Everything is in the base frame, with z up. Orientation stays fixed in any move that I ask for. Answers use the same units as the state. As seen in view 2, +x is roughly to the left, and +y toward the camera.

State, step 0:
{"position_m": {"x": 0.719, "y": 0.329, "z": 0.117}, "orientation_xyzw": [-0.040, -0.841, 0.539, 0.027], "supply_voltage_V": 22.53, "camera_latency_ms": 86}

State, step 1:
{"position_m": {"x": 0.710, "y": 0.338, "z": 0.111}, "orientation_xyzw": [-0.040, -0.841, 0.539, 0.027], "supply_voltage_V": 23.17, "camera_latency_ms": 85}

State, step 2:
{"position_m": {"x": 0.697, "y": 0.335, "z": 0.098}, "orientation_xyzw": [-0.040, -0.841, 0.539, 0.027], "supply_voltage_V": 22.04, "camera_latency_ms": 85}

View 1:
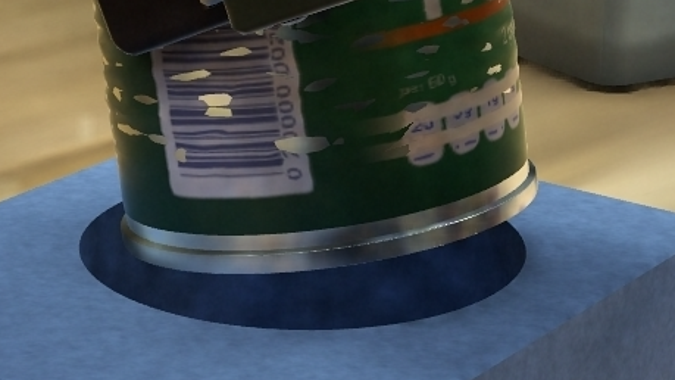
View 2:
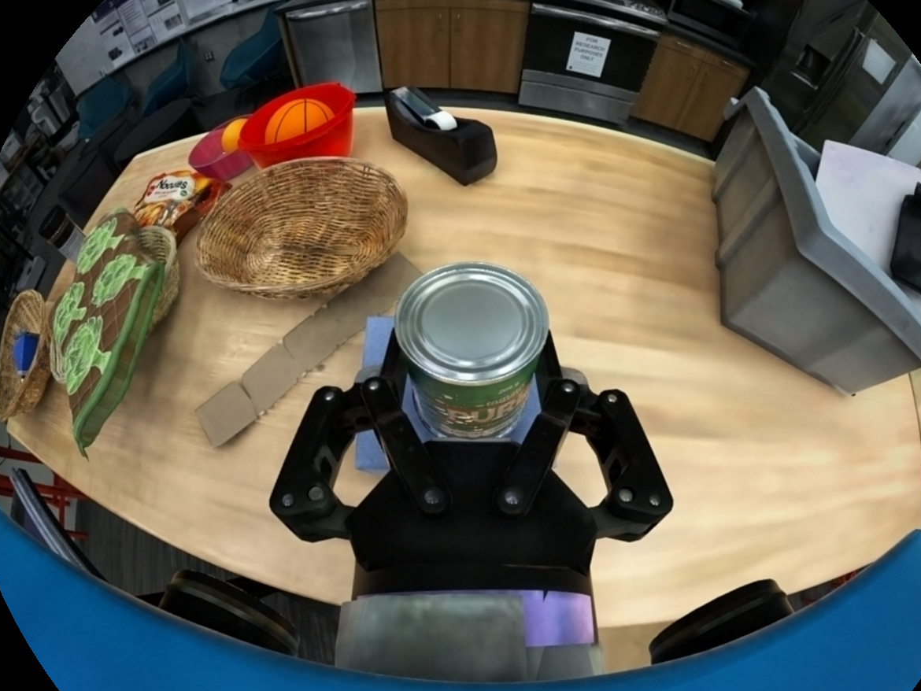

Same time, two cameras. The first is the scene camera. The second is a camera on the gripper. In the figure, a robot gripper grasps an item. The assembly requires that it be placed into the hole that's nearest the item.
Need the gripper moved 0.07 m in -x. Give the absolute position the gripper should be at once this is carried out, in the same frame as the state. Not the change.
{"x": 0.627, "y": 0.335, "z": 0.098}
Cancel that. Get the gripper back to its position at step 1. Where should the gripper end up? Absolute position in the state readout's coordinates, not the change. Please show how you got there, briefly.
Now at {"x": 0.697, "y": 0.335, "z": 0.098}
Move by {"x": 0.013, "y": 0.003, "z": 0.013}
x: 0.697 + 0.013 = 0.710
y: 0.335 + 0.003 = 0.338
z: 0.098 + 0.013 = 0.111
So: {"x": 0.710, "y": 0.338, "z": 0.111}
